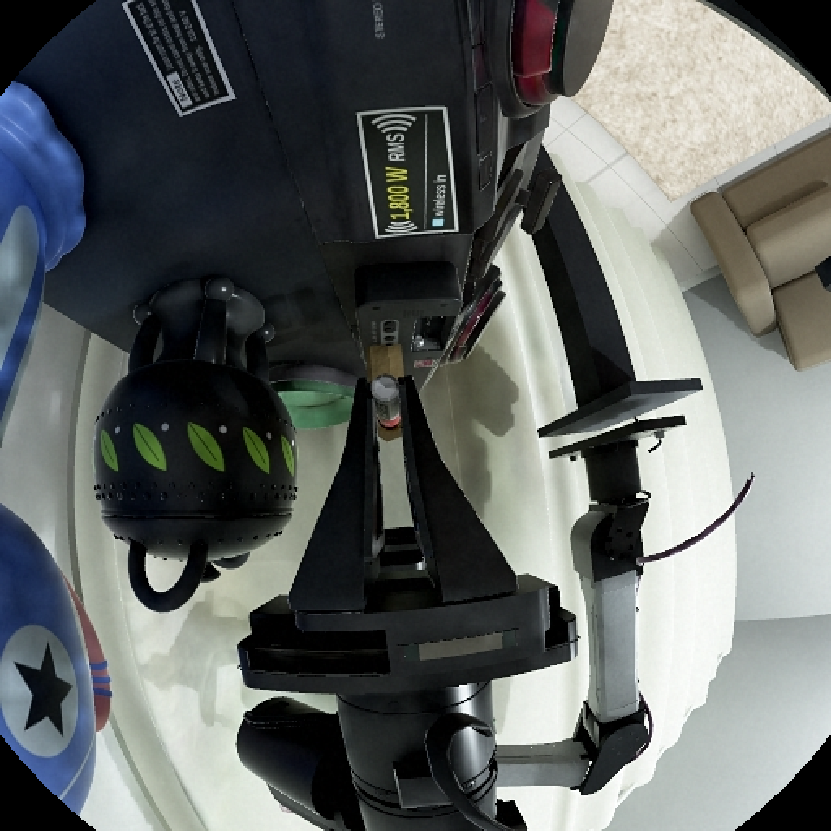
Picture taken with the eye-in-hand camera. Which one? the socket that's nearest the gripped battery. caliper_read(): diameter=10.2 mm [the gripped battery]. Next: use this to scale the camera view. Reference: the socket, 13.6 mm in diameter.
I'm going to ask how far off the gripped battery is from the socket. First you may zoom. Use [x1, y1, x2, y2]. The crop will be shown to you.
[300, 350, 470, 520]
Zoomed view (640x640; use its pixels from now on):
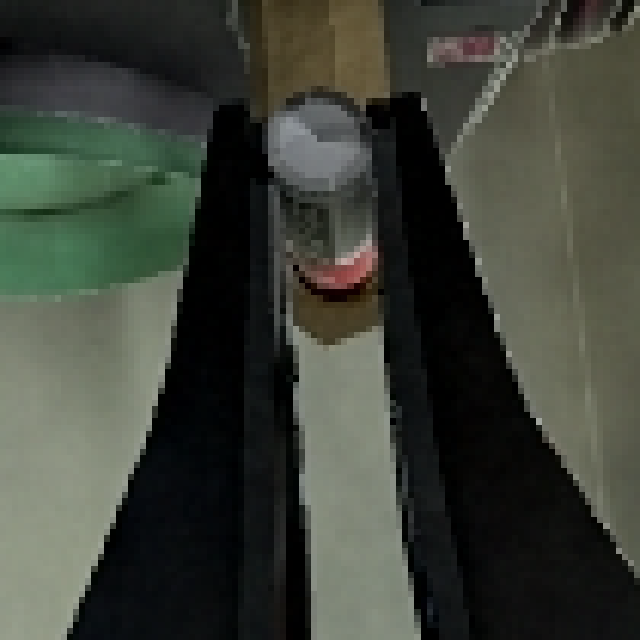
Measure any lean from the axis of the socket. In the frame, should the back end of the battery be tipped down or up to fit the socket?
down
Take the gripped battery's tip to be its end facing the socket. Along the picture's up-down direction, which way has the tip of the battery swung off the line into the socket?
Downward
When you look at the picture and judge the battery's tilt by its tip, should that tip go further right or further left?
The tip should go further left.
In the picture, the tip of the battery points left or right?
right
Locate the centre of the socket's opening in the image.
[339, 253]
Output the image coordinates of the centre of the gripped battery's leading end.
[335, 251]
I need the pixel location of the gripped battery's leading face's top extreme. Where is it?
[335, 212]
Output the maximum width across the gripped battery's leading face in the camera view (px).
80 px
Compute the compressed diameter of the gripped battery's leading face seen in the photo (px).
77 px
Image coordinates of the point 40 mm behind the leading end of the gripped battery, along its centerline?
[320, 154]
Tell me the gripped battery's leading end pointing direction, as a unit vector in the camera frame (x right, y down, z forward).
[-0.04, 0.24, 0.97]
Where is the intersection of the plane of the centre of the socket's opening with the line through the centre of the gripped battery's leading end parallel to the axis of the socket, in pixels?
[334, 251]
